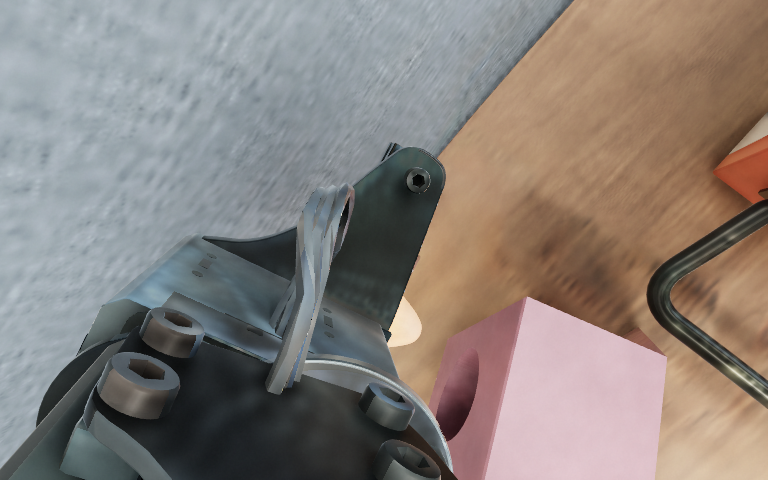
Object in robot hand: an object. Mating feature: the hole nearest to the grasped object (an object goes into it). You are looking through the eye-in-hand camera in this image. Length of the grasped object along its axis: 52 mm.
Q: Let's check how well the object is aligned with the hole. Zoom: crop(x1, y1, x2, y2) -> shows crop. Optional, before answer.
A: crop(320, 150, 650, 480)
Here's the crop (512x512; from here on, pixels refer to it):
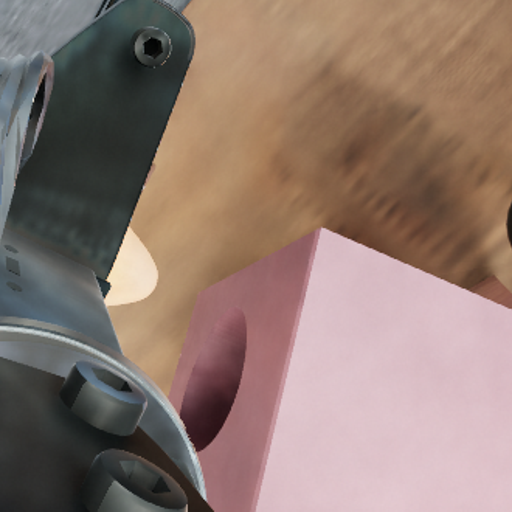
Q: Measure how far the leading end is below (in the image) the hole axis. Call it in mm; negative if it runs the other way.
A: -14
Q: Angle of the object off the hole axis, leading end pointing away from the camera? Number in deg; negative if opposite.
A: 8.5
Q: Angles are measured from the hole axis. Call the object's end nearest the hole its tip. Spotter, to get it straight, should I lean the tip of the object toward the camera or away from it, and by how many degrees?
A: Toward the camera, 8.5°
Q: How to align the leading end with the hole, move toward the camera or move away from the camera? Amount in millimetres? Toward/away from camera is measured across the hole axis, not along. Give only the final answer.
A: away, 13 mm
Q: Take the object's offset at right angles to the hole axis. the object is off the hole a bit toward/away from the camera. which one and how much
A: toward, 13 mm
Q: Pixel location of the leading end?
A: (154, 285)
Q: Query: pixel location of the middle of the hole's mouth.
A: (212, 379)
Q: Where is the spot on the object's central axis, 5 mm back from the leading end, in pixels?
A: (134, 276)
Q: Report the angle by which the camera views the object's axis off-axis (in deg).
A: 68.6 degrees
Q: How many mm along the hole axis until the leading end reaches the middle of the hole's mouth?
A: 24 mm
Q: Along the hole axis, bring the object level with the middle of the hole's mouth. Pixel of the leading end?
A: (252, 326)
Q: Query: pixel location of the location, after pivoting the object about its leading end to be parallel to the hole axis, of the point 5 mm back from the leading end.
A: (133, 276)
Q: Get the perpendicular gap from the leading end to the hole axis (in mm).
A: 19 mm
